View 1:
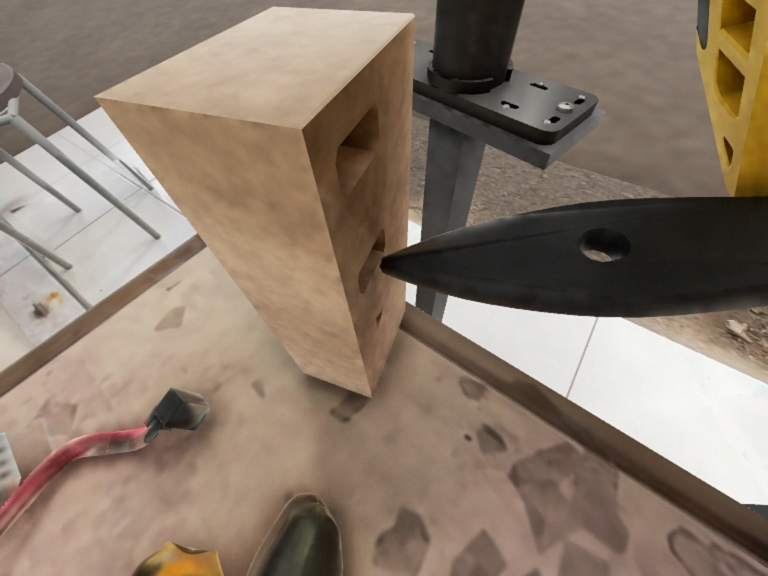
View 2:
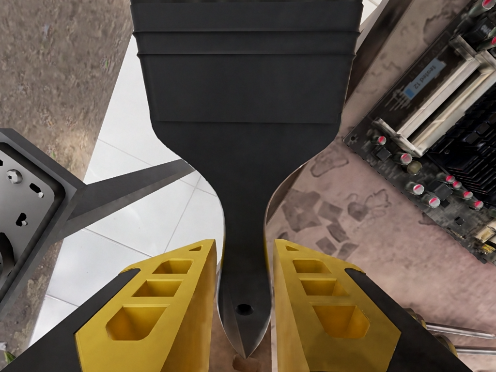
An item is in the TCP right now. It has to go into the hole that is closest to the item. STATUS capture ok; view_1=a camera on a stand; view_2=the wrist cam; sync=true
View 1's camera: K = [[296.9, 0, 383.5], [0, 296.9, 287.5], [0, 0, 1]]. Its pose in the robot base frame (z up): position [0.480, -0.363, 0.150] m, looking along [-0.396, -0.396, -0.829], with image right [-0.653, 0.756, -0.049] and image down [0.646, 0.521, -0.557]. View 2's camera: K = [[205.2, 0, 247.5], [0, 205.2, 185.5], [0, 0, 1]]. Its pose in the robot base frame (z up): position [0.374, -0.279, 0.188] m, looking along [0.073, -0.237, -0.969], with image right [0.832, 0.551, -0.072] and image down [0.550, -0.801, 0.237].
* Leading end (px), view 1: (381, 265)
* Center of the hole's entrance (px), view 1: (372, 261)
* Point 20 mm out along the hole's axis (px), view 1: (446, 280)
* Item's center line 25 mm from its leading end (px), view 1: (474, 261)
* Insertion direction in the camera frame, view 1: [-0.94, -0.26, 0.23]
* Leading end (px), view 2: (244, 355)
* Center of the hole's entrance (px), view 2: (247, 364)
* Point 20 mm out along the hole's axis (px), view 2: (254, 340)
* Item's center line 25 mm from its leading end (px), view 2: (244, 332)
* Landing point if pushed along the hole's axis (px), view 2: (244, 356)
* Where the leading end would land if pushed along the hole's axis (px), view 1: (376, 264)
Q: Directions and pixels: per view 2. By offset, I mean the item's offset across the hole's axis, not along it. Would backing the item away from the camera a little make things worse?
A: Yes
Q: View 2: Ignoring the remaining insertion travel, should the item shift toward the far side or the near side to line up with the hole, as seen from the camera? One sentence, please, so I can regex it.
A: It should shift toward the near side.
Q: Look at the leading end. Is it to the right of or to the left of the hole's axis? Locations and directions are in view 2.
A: Left
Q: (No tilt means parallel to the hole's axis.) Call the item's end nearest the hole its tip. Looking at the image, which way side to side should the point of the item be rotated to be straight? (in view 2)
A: Left
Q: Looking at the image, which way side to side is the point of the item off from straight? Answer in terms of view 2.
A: Right
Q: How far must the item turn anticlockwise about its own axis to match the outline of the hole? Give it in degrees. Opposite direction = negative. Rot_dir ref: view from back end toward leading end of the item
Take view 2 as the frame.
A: -4
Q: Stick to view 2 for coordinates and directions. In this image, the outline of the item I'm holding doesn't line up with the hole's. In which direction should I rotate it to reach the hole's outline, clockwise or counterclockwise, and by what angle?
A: Clockwise, 4°.
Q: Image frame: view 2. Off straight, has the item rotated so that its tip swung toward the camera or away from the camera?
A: Away from the camera
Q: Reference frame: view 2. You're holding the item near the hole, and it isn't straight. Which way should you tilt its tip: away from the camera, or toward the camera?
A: toward
